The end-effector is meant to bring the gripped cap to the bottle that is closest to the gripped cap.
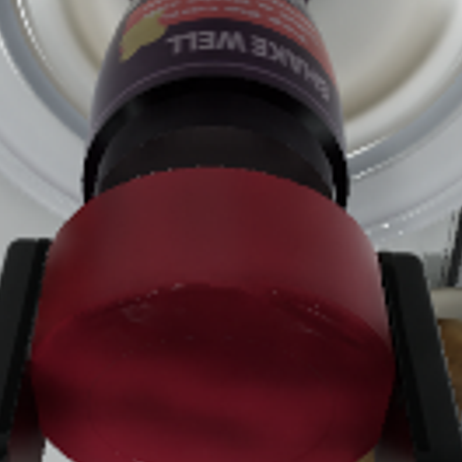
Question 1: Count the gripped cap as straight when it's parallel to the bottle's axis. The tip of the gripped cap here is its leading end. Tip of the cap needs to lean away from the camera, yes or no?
Yes

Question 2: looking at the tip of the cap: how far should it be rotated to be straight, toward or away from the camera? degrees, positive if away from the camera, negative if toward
+9°

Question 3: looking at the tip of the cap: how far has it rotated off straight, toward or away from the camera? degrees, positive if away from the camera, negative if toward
-9°

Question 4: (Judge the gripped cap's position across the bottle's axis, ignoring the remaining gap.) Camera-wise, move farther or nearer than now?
Farther

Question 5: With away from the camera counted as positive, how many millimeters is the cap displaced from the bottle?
-5.0 mm

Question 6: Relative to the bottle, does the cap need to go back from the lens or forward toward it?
Back from the lens, 5.0 mm.
